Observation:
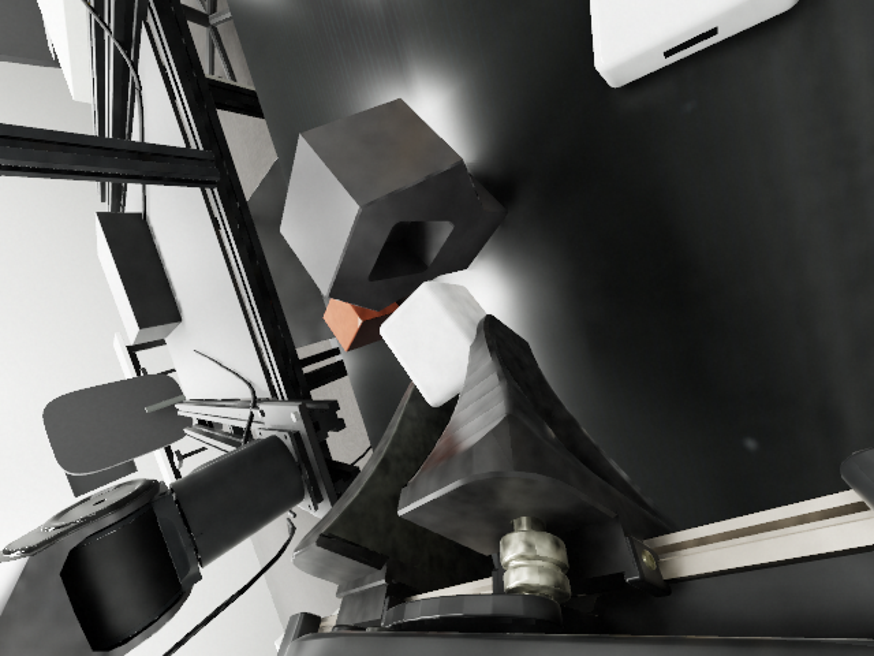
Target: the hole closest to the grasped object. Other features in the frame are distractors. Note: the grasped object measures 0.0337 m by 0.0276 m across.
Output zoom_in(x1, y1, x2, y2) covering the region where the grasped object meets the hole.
zoom_in(280, 180, 520, 420)
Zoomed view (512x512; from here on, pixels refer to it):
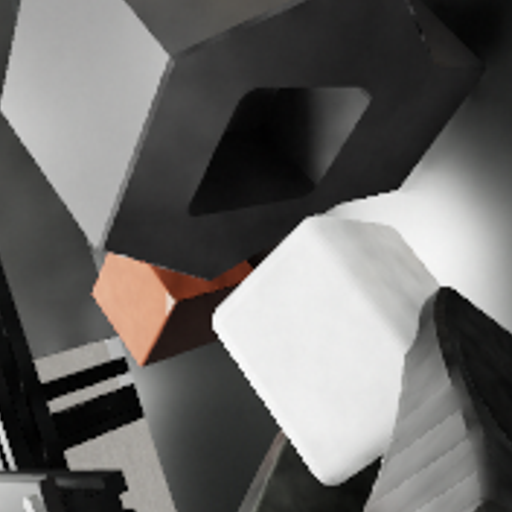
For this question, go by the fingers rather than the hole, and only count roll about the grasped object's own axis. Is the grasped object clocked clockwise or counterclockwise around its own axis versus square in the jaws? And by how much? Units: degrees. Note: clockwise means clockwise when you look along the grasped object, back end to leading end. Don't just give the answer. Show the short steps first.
Across its leading end, its midline runs from (255, 310) to (354, 214)
Square in the fingers, that would run from (262, 309) to (348, 214)
So it's rolled about 9° clockwise
Final answer: clockwise, 9°
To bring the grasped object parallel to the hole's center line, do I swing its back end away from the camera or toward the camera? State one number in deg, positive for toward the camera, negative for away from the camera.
3
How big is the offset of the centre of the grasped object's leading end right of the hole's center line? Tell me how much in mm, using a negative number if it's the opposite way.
-10.3
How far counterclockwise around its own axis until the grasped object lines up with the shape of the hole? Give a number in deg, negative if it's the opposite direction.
18
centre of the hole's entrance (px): (283, 151)
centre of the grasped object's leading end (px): (303, 264)
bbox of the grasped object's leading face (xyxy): [202, 207, 389, 317]
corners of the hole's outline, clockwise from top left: (244, 87), (379, 86), (311, 195), (182, 219)
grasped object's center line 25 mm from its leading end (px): (386, 376)
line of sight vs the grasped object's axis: 72°
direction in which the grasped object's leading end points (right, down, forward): [-0.58, -0.78, 0.22]
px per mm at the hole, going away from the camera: 2.7
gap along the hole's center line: 20.0 mm
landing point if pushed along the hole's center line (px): (240, 185)
